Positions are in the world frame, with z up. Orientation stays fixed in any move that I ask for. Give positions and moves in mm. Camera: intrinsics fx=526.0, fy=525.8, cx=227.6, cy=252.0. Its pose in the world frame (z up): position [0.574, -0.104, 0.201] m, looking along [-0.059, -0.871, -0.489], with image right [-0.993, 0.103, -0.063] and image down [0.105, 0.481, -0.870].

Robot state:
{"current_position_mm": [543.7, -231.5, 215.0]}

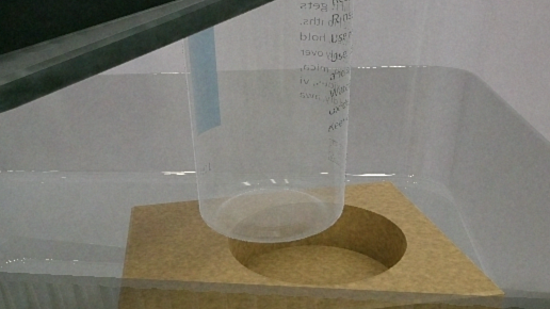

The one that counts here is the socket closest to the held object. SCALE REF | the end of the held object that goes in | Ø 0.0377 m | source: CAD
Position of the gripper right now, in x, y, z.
[543.7, -231.5, 215.0]

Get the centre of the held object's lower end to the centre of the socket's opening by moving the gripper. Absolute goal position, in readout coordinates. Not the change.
[535.0, -218.5, 213.1]
